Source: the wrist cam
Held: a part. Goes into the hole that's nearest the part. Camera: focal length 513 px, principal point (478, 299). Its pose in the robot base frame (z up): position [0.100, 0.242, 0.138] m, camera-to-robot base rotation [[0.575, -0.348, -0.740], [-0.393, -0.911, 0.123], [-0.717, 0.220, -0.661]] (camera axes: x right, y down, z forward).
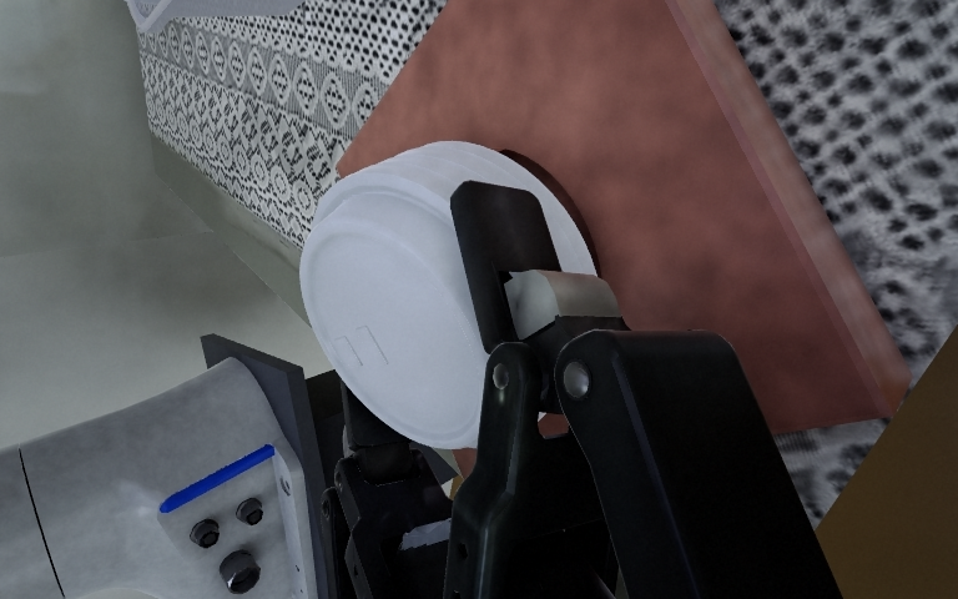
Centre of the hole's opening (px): (489, 283)
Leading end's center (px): (476, 278)
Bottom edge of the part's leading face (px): (533, 391)
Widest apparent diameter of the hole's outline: 266 px
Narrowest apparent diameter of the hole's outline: 185 px
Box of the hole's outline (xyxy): [410, 147, 603, 408]
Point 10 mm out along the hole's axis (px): (467, 290)
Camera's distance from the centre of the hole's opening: 16.7 cm
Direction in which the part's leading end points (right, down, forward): [0.58, -0.46, 0.67]
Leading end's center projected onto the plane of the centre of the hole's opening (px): (500, 271)
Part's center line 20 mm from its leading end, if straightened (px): (424, 292)
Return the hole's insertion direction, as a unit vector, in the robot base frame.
[0.00, 0.00, -1.00]
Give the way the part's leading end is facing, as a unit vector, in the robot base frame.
[0.00, 0.28, -0.96]
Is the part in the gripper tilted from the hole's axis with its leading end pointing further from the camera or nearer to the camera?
Further
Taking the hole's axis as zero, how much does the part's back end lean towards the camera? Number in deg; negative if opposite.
3
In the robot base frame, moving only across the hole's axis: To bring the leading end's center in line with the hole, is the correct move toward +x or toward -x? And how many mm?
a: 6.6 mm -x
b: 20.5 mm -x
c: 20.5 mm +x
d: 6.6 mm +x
a
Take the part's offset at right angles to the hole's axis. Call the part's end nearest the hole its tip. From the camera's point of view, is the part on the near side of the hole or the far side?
The near side.
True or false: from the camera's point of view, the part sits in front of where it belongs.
True
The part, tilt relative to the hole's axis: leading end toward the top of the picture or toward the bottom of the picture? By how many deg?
16° up
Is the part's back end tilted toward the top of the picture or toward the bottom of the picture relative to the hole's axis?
Down
